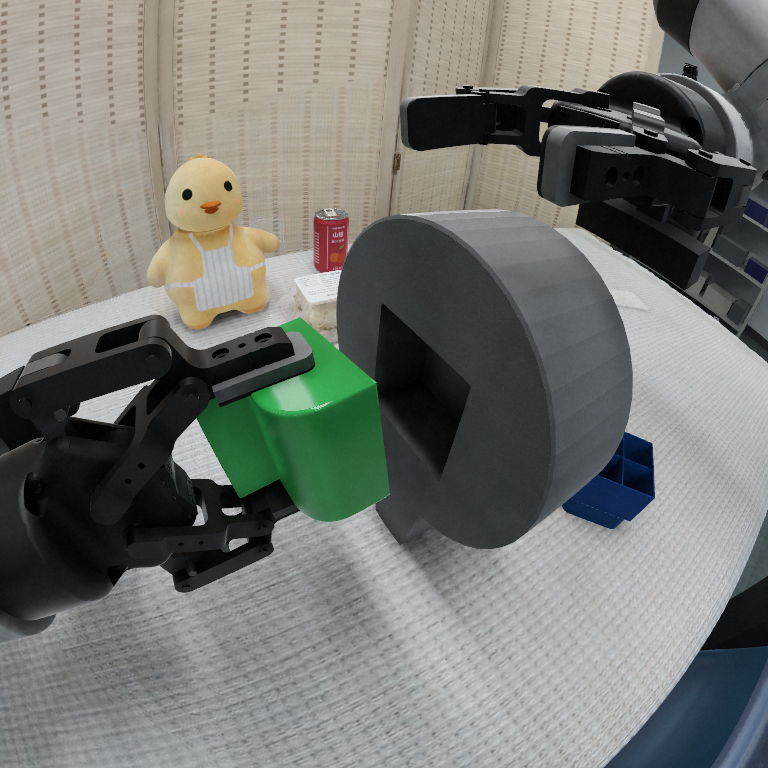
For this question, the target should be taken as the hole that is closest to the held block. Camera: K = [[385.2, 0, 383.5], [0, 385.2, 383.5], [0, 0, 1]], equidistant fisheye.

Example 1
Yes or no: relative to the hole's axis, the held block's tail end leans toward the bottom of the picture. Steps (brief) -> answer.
Leading end at (343, 405)
50 mm back along its center line: (238, 456)
If it were straight, that would be at (233, 444)
The difference has a component of 13.0 px toward the bottom of the picture
At about 2.49 px/mm, that's 13.0 / 2.49 = 5.2 mm
Its tail end leans asin(5.2 / 50) = 6° that way, so its leading end points toward the top of the picture
Answer: Yes

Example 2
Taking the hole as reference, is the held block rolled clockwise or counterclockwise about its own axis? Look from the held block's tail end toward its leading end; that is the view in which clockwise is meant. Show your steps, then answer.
Across its leading end, its midline runs from (331, 343) to (352, 453)
Matched to the hole, that would run from (337, 349) to (347, 447)
So it's rolled about 9° counterclockwise
Answer: Counterclockwise

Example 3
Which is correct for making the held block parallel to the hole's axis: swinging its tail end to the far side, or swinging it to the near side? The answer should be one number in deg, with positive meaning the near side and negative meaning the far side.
2

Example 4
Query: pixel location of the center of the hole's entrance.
(411, 394)

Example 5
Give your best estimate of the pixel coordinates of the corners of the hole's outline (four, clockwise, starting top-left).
(381, 302), (471, 386), (439, 482), (372, 399)

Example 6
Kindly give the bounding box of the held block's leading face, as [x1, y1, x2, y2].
[299, 316, 390, 495]

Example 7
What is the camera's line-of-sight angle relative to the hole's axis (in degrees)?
61

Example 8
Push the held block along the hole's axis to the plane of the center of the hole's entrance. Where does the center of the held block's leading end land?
(407, 382)
